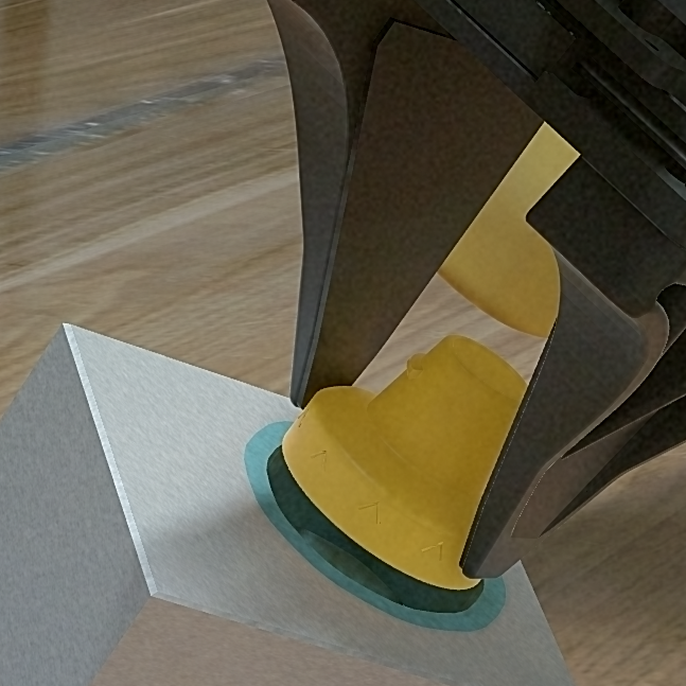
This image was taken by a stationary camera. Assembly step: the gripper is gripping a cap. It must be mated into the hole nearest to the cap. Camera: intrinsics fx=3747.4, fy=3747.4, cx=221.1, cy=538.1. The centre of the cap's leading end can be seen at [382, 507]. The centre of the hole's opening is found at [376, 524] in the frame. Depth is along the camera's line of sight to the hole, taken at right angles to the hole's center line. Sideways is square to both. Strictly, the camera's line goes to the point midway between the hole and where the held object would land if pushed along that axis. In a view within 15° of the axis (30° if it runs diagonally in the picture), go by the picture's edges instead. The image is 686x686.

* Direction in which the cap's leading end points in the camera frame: [-0.56, 0.74, 0.38]
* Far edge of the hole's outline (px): [408, 478]
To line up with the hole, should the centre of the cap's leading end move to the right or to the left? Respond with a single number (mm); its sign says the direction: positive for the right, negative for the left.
1
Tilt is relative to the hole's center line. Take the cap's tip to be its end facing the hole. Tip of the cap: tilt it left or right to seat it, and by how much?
Right by 2°
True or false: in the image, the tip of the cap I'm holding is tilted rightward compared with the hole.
False
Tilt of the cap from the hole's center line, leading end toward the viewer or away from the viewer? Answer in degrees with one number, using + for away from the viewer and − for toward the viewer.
-6
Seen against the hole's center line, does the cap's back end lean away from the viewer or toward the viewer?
Away
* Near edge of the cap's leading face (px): [356, 543]
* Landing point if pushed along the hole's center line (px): [372, 521]
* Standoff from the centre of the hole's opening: 3 mm
